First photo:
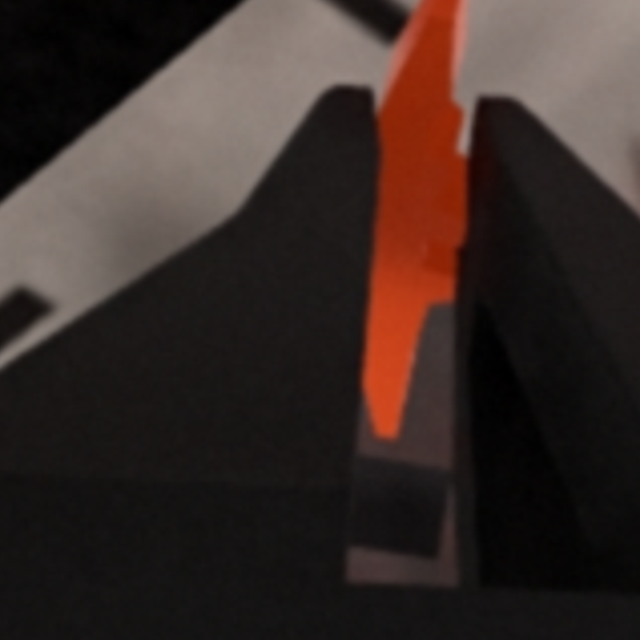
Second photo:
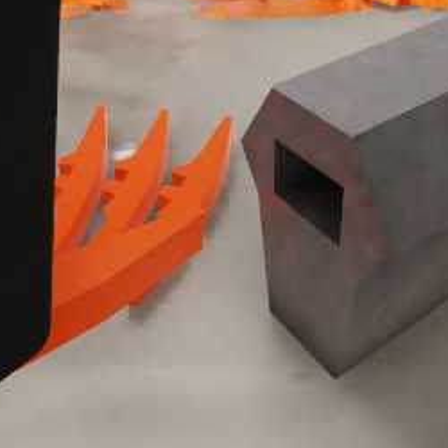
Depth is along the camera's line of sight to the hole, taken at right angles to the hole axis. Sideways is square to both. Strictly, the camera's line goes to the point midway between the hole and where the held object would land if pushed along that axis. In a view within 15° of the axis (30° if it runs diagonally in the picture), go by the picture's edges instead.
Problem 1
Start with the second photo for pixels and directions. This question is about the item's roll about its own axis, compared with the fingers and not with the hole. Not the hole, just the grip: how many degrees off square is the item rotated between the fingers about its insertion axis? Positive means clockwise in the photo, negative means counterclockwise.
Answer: 10.0°

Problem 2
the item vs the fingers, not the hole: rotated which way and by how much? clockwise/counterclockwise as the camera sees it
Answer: clockwise, 10.0°

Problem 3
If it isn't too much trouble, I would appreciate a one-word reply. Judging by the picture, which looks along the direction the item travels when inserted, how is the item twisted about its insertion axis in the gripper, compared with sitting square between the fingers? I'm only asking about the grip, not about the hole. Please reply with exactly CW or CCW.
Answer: CW

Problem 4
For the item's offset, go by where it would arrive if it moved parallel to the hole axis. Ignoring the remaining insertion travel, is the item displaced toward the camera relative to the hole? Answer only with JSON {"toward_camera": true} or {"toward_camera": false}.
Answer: {"toward_camera": true}

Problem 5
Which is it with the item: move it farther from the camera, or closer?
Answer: Move it farther from the camera, 1.3 mm.

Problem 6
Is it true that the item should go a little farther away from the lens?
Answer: Yes

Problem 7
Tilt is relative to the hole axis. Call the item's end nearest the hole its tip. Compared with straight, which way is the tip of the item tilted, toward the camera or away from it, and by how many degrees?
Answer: Away from the camera, 3.0°

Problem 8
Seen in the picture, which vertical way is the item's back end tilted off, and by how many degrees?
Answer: Up, 2.6°

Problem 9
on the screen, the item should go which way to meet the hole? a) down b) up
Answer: a
